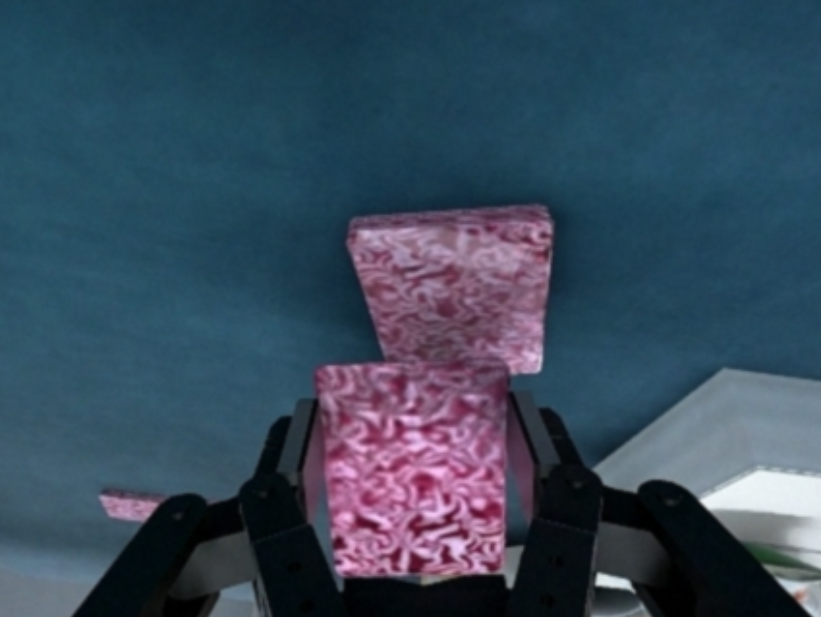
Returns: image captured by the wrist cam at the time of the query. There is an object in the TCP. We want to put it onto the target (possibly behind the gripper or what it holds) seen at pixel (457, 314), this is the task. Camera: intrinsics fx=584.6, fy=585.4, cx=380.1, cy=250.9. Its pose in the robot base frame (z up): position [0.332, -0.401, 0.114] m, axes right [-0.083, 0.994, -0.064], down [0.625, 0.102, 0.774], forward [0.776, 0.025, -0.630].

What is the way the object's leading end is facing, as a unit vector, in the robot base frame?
[0.47, 0.00, -0.88]

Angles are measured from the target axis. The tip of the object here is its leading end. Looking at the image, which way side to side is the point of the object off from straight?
Left

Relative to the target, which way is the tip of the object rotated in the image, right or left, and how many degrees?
Left, 4.4 degrees

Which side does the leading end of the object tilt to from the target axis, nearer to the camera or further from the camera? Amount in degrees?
Further, 27.9°

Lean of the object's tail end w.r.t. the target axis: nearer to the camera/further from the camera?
Nearer

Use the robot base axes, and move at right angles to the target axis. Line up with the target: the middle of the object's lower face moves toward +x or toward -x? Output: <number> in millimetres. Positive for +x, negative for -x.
-30.5

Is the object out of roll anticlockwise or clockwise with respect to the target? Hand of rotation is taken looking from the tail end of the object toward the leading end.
Clockwise

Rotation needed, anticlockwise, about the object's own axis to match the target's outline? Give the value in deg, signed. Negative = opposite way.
3.9

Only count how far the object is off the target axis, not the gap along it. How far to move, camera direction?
28.8 mm toward the camera.

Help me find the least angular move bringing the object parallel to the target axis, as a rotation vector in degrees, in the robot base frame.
[0, 28, 0]
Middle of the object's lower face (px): (417, 473)
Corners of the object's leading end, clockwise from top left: (314, 365), (507, 355), (505, 565), (342, 571)
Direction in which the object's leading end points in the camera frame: [0.01, -0.39, 0.92]
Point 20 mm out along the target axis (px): (458, 368)
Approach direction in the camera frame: [0.06, -0.77, 0.63]
